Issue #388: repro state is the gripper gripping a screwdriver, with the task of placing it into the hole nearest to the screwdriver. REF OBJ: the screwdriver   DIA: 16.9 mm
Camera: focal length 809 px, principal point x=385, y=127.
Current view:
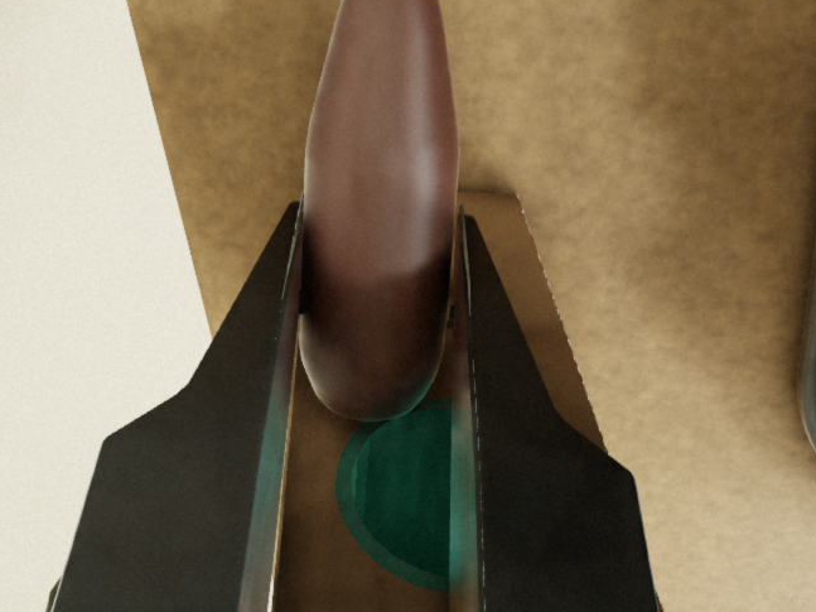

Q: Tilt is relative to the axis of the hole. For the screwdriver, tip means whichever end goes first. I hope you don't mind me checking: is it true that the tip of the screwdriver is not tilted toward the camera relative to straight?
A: No

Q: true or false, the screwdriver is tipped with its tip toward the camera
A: true

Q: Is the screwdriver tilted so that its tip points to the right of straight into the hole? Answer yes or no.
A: yes

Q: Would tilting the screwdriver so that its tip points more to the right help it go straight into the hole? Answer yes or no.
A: no

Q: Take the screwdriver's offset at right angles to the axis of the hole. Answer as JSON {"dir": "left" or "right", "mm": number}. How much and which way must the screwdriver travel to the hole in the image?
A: {"dir": "right", "mm": 10.4}

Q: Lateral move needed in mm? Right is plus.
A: 10.4 mm

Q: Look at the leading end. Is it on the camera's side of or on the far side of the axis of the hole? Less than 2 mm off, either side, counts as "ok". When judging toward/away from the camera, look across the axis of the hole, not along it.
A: far side

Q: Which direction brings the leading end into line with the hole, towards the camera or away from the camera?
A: towards

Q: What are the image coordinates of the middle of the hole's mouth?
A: x=450, y=484

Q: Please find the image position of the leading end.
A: x=368, y=396

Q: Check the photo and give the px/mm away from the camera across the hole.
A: 7.5

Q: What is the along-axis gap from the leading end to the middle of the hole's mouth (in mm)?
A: 2.2

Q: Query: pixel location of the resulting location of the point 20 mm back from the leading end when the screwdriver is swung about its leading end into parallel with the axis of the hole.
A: x=379, y=259

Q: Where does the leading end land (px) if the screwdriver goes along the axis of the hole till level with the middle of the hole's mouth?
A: x=367, y=410

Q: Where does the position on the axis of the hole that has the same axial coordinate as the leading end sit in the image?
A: x=452, y=470
